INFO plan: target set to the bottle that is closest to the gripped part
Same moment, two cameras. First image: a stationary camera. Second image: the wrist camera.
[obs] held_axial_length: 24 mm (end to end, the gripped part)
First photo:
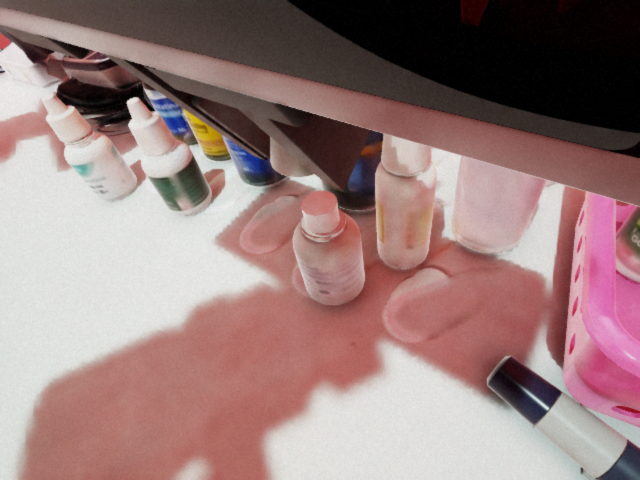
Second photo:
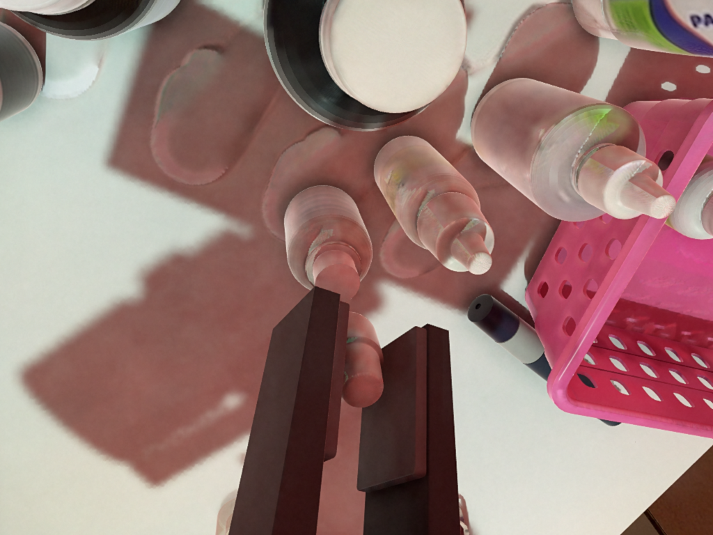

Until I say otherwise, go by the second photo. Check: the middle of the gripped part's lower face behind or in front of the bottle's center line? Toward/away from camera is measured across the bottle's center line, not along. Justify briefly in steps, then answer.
The second photo: leading end at [341, 342], bottle at [337, 284]
The first photo: leading end at [300, 160], bottle at [318, 202]
Let g be the gap along the axis, d the offset away from the second photo's camera, and s the offset to the right in the second photo
s ≈ -2.4 mm
In the second photo it looks 16.1 mm out along the axis: 0.49 g + 0.87 d + 0.01 s = 16.1
In the first photo it looks 14.8 mm out along the axis: 0.74 g - 0.67 d - 0.08 s = 14.8
Solving: g = 24.2 mm, d = 4.9 mm
Final answer: Behind
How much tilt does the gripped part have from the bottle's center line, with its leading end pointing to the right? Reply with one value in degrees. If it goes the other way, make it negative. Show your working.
Leading end at [341, 342]
20 mm back along its center line: [359, 382]
If it were straight, that would be at [351, 388]
The difference has a component of 8.9 px to the right
At about 4.05 px/mm, that's 8.9 / 4.05 = 2.2 mm
Its back end leans asin(2.2 / 20) = 6° that way, so its leading end points to the left
Final answer: -6
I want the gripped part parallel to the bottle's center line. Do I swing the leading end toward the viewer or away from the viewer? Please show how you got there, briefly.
Leading end at [341, 342]
20 mm back along its center line: [359, 382]
If it were straight, that would be at [351, 388]
The difference has a component of 4.2 px toward the viewer
At about 3.16 px/mm, that's 4.2 / 3.16 = 1.3 mm
Its back end leans asin(1.3 / 20) = 4° that way, so its leading end points away from the viewer
Final answer: Toward
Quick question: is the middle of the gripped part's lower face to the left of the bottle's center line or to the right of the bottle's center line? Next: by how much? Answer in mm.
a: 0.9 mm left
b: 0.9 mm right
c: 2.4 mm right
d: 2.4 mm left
d
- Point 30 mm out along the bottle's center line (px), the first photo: [304, 136]
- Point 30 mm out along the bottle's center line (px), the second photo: [350, 338]
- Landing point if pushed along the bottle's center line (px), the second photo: [332, 298]
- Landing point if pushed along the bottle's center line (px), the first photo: [312, 212]
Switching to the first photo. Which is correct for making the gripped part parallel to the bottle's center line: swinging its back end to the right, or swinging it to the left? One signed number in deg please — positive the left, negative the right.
7
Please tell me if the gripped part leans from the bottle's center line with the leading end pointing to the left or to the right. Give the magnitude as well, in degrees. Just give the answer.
7° left
